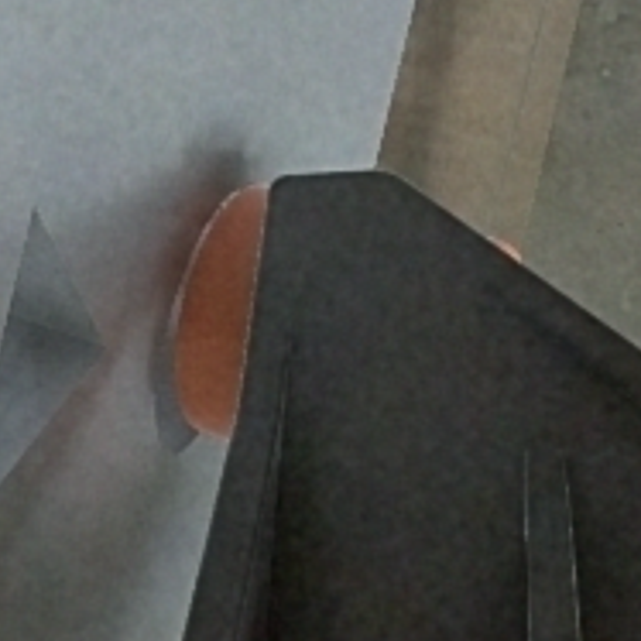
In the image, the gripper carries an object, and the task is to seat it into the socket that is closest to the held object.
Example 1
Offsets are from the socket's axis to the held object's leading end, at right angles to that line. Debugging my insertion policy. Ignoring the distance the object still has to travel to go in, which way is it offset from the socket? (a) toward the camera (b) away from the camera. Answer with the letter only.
a
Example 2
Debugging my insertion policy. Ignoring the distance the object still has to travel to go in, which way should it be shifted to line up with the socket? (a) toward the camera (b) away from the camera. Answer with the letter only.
b
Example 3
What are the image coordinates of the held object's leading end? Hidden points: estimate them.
(235, 306)
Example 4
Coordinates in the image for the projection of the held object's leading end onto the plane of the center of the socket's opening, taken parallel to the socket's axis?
(196, 294)
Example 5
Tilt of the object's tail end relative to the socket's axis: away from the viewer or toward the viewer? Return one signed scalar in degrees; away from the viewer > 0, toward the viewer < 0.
-8
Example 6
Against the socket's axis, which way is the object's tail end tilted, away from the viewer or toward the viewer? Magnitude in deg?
8° toward
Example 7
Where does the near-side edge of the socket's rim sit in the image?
(172, 310)
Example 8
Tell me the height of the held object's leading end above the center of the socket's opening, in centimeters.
0.5
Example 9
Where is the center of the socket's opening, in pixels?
(211, 321)
